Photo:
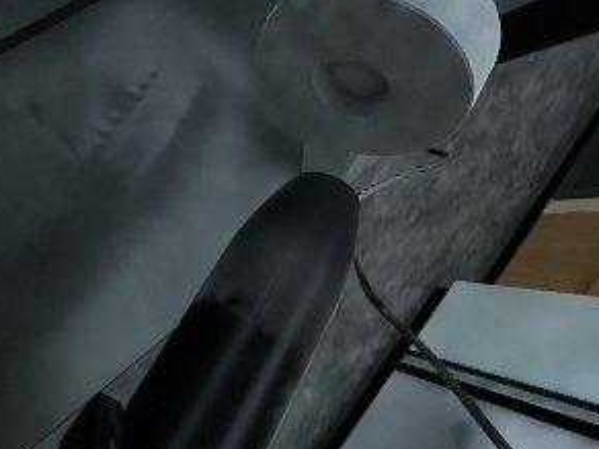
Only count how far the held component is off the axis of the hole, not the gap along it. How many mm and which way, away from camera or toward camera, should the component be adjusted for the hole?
11 mm away from the camera.

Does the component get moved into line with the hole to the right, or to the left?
left

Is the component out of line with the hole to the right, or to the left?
right

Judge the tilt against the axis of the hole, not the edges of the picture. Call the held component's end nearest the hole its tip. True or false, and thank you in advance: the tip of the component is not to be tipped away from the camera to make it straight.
True
